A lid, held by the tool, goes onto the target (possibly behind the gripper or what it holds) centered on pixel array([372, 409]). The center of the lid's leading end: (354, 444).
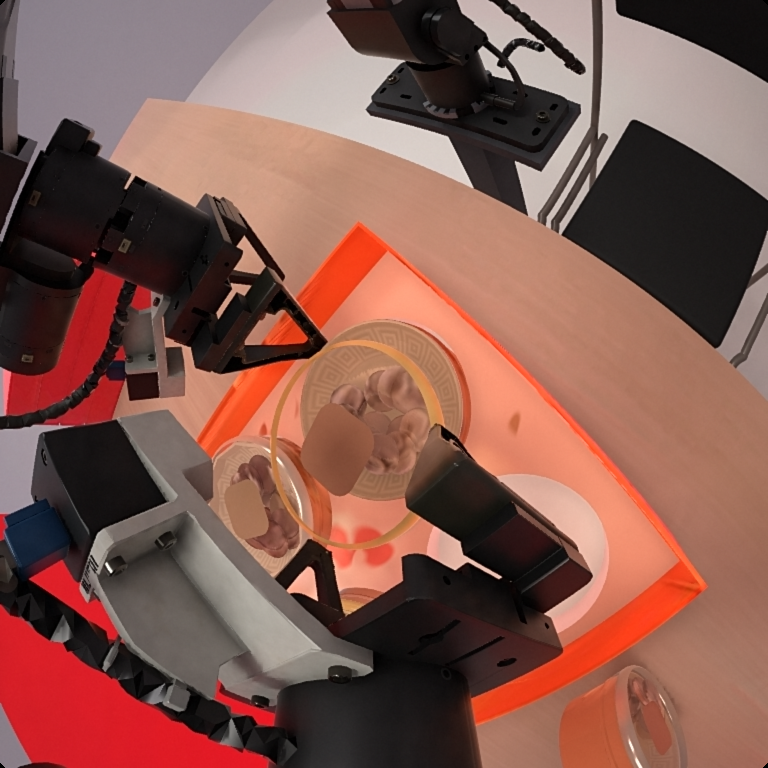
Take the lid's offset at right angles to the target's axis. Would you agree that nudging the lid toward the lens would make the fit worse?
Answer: No
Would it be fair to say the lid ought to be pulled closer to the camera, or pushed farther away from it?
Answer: pulled
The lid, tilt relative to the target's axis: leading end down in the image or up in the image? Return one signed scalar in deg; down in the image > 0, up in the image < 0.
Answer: 6.2
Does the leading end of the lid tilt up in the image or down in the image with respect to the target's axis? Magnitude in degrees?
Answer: down, 6.2 degrees
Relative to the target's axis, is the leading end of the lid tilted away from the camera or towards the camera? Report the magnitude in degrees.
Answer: towards, 4.7 degrees
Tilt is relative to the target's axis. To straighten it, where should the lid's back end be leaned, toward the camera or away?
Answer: It should be leaned toward the camera.
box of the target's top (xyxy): [300, 319, 461, 500]
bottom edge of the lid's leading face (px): (353, 544)
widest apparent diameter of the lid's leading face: 201 px
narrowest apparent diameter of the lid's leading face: 166 px
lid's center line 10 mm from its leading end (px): (343, 443)
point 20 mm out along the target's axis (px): (354, 409)
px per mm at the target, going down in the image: 1.7
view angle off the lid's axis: 35.8 degrees
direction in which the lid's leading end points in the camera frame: [0.52, 0.18, 0.84]
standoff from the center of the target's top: 16 mm
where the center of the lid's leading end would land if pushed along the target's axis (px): (367, 442)
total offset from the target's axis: 20 mm
